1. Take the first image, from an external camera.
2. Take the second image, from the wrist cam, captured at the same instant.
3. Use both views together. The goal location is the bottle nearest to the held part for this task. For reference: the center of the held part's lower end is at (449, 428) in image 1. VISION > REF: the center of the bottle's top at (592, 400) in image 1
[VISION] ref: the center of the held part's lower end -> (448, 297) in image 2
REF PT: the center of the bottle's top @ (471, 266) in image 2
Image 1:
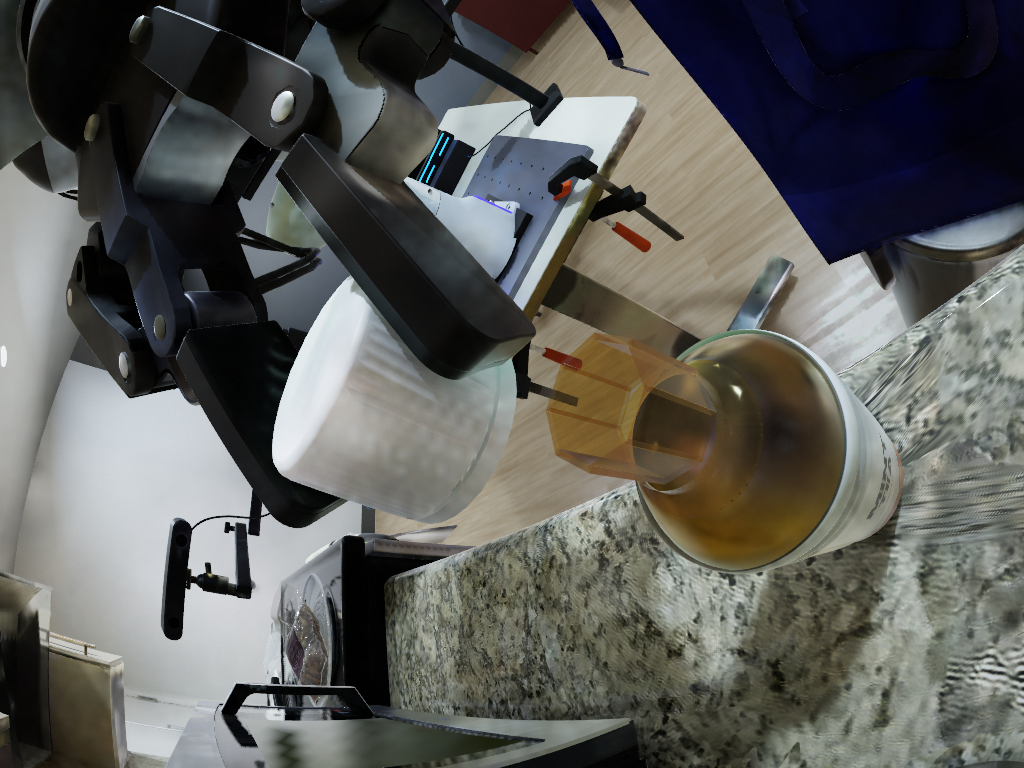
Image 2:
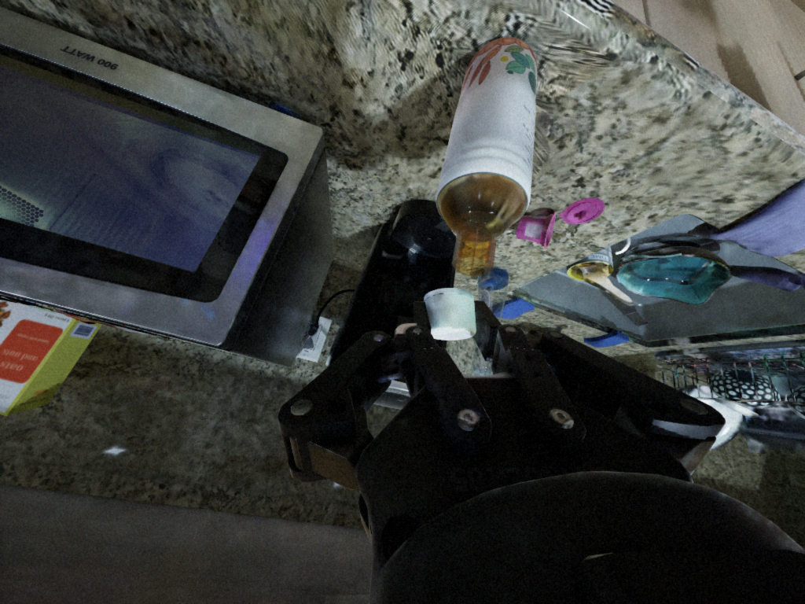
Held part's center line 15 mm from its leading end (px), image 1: (368, 394)
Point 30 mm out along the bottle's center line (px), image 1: (446, 355)
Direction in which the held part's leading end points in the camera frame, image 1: [0.71, 0.38, 0.59]
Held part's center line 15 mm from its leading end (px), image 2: (448, 319)
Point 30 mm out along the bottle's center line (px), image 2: (465, 308)
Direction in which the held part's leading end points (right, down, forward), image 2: [0.05, -0.92, 0.38]
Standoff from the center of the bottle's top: 24.2 mm
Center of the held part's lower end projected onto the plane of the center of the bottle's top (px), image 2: (454, 265)
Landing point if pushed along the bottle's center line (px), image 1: (561, 451)
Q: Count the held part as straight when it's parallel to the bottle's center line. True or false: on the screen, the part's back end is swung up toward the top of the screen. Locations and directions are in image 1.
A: True
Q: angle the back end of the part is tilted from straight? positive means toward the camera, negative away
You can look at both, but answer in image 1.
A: +5°
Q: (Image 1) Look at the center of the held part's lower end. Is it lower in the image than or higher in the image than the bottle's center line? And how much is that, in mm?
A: 10.7 mm lower
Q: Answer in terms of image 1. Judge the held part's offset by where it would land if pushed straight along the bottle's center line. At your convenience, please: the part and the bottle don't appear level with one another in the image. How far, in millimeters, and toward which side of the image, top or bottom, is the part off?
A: Toward the bottom, 10.7 mm
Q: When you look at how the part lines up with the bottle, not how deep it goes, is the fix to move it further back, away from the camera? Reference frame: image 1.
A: No
